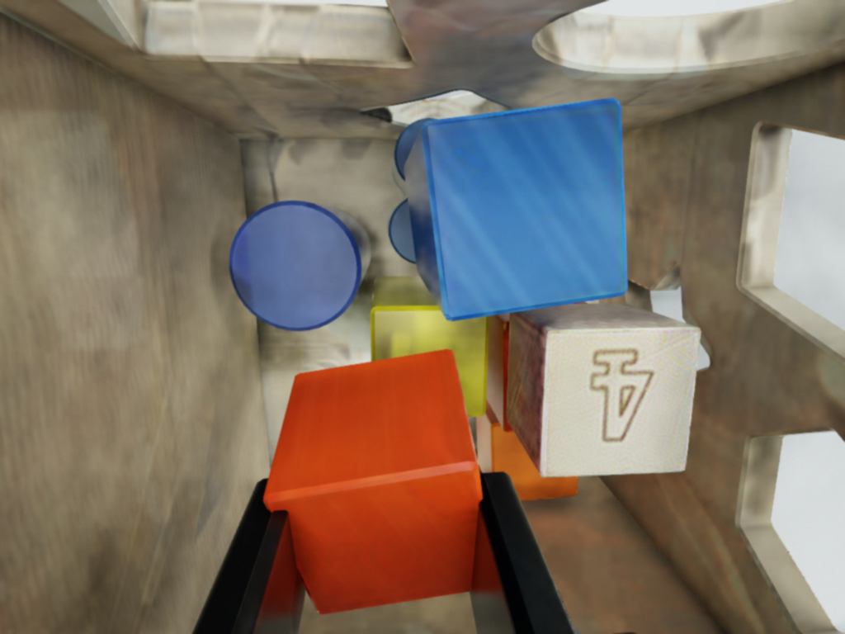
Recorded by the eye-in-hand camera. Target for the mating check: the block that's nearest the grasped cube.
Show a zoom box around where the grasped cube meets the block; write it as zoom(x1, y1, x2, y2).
zoom(150, 250, 490, 590)
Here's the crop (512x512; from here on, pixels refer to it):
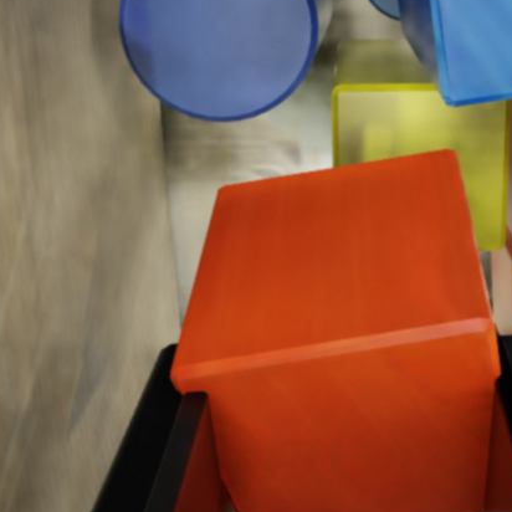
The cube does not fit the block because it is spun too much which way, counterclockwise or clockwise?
counterclockwise
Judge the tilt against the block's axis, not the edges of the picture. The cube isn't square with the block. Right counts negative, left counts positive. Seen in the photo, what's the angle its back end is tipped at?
3°
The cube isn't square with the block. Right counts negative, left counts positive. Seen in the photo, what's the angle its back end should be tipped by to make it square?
-3°
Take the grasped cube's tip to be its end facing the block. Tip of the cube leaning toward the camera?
Yes
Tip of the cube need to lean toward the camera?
No
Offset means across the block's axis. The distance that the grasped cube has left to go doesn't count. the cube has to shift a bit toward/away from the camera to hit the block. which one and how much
toward, 2 mm
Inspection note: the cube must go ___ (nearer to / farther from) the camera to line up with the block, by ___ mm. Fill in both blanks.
Nearer to, 2 mm
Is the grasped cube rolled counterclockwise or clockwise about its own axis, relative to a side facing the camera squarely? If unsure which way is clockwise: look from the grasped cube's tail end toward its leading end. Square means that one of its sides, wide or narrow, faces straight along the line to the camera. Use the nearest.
Counterclockwise
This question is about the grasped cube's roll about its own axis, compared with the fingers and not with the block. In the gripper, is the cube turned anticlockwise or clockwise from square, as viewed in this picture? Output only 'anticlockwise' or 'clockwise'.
anticlockwise
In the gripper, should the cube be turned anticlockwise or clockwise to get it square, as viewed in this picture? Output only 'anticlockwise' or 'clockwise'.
clockwise
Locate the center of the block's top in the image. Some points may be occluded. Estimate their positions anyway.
(421, 172)
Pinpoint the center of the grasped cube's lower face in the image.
(357, 253)
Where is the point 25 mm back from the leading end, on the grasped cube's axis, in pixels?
(359, 428)
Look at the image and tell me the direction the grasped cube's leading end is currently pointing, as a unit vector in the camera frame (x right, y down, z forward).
[-0.07, -0.50, 0.86]
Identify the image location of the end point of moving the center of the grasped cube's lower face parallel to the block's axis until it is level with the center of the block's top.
(356, 194)
